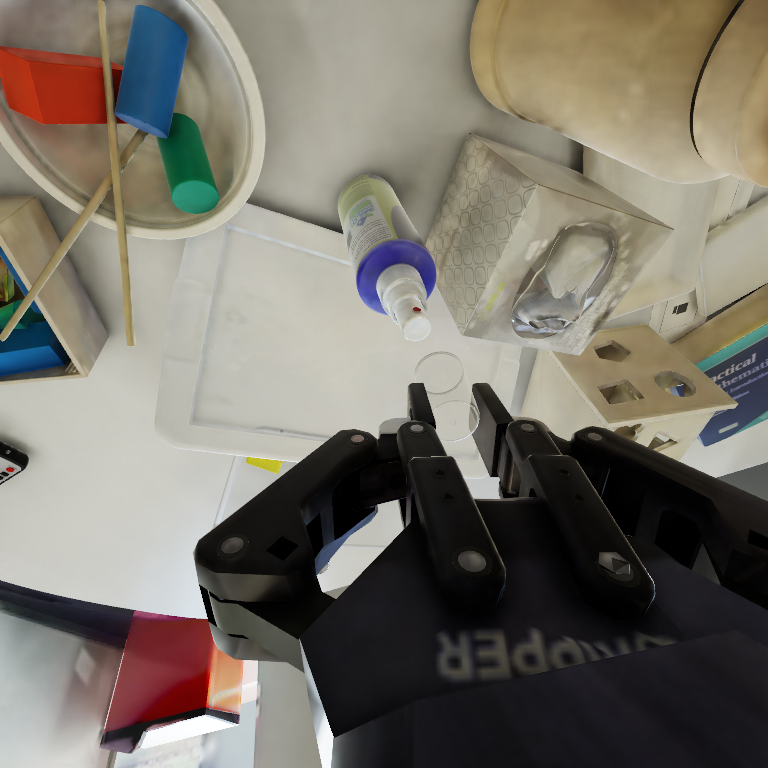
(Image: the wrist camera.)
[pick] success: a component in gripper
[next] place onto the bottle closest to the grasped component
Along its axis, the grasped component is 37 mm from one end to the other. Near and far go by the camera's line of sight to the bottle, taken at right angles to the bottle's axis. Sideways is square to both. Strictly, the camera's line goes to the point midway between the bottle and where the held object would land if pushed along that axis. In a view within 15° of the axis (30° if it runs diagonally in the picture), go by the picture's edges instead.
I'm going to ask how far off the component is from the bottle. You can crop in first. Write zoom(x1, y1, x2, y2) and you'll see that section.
zoom(320, 280, 510, 470)
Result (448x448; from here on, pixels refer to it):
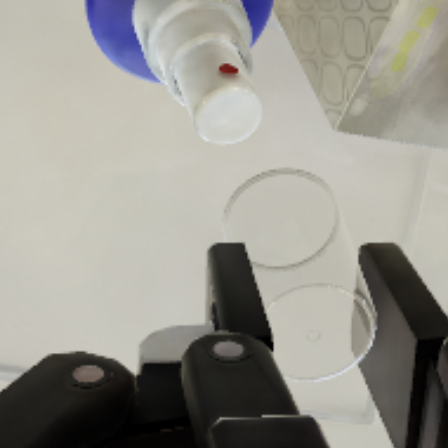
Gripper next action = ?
Swing the component's tail end 4° right and 13° away from the camera, pivoting on its leading end. Then slide it straight on.
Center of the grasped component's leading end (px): (281, 220)
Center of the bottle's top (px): (229, 117)
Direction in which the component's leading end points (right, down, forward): [-0.03, -0.53, 0.85]
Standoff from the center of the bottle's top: 37 mm
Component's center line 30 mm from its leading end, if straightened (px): (327, 332)
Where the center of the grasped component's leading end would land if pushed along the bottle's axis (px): (236, 113)
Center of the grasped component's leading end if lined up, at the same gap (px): (273, 225)
